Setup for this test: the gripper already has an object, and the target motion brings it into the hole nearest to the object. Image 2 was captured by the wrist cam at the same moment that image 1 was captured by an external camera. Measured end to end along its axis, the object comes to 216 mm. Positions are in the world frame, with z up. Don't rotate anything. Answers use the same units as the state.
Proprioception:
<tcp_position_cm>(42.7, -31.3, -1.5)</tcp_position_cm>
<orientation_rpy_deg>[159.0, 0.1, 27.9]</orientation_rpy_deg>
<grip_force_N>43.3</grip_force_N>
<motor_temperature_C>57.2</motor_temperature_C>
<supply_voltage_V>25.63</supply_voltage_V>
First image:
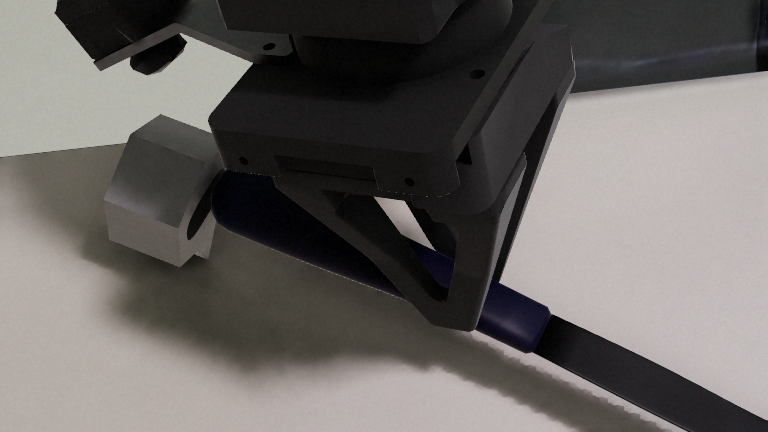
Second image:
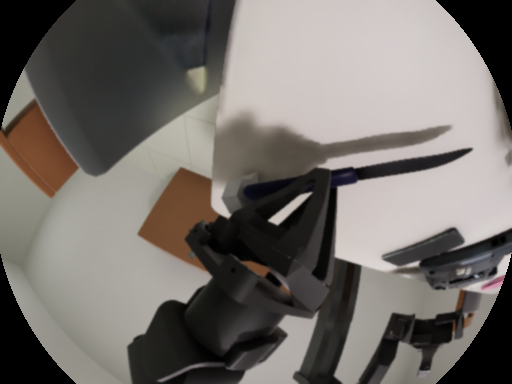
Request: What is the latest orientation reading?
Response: [159.0, 0.1, 27.9]
